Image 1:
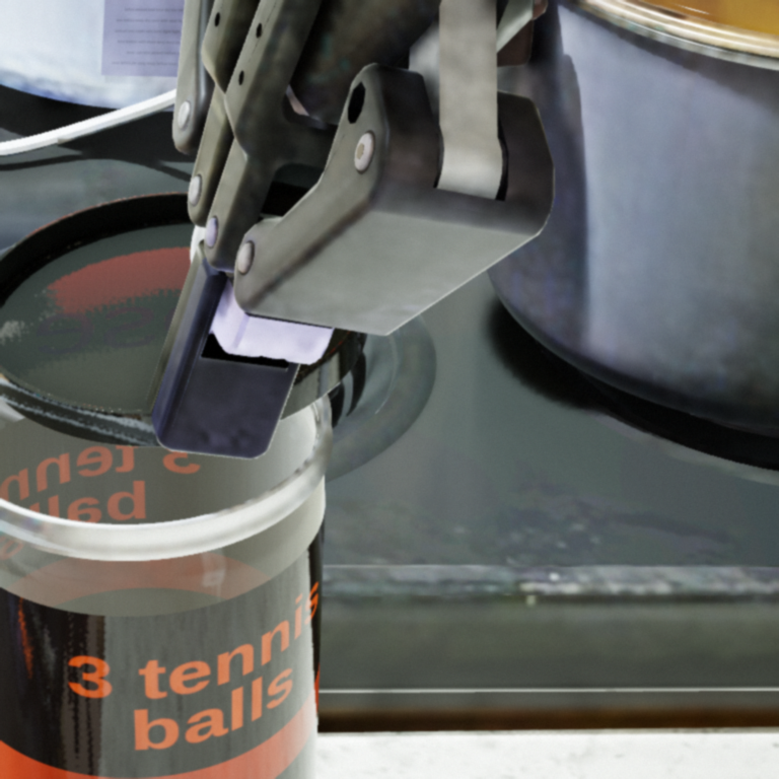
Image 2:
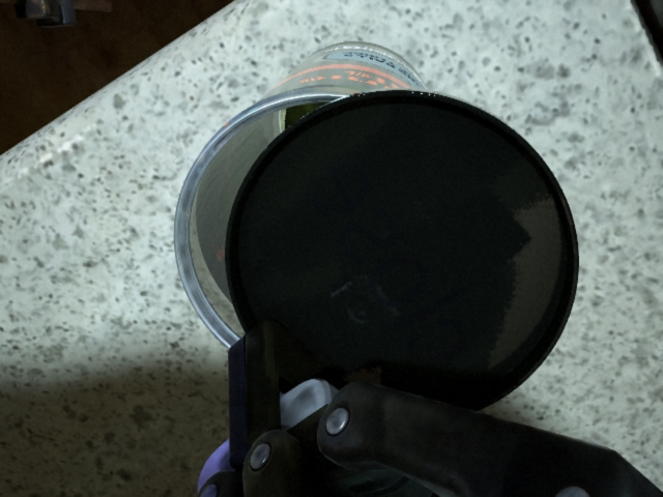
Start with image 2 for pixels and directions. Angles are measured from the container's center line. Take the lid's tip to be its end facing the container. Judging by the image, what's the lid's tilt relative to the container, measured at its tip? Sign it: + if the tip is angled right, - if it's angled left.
5°

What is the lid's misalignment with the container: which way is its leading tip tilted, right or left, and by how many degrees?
Right, 5 degrees

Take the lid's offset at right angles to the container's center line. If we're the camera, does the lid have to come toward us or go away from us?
away from us

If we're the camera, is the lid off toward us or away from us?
toward us

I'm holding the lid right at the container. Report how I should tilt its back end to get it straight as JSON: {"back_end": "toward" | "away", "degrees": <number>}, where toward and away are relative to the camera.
{"back_end": "away", "degrees": 2}

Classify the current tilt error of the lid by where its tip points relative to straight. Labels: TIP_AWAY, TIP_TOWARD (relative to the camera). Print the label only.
TIP_AWAY

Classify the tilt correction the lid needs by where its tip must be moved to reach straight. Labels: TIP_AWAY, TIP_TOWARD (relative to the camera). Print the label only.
TIP_TOWARD

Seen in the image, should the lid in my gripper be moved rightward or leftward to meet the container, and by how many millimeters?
Leftward, 17 mm
